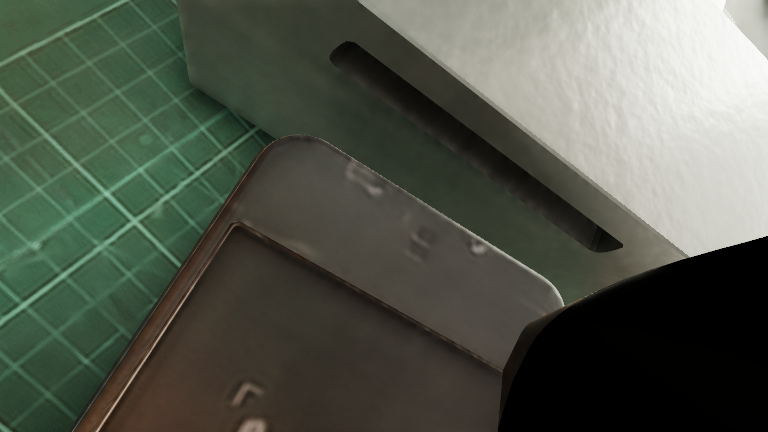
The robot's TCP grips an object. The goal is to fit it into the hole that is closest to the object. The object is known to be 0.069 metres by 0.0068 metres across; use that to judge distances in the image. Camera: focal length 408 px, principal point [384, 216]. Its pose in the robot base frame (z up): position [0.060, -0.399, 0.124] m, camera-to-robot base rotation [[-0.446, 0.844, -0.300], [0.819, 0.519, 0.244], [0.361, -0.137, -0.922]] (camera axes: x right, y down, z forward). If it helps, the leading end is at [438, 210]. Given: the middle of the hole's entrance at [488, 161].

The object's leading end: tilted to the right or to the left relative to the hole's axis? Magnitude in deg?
0°
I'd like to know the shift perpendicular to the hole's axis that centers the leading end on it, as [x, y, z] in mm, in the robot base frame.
[0.0, 2.9, 4.9]
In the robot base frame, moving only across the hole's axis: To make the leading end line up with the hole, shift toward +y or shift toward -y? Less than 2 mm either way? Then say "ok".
+y
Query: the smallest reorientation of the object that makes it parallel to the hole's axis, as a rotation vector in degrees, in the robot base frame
[0, 0, 0]
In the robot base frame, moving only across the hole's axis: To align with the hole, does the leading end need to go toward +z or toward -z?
+z
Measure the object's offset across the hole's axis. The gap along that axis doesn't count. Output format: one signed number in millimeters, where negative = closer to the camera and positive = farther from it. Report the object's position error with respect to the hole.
3.3
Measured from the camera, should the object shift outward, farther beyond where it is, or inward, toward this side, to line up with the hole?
Inward
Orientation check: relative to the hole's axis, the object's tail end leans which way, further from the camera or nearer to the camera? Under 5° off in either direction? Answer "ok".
ok
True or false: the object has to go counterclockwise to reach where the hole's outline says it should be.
False.
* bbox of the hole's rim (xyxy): [331, 44, 621, 252]
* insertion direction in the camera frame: [0.45, -0.84, 0.30]
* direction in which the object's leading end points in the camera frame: [0.45, -0.84, 0.30]
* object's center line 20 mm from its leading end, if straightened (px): [394, 303]
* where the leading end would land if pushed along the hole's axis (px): [463, 159]
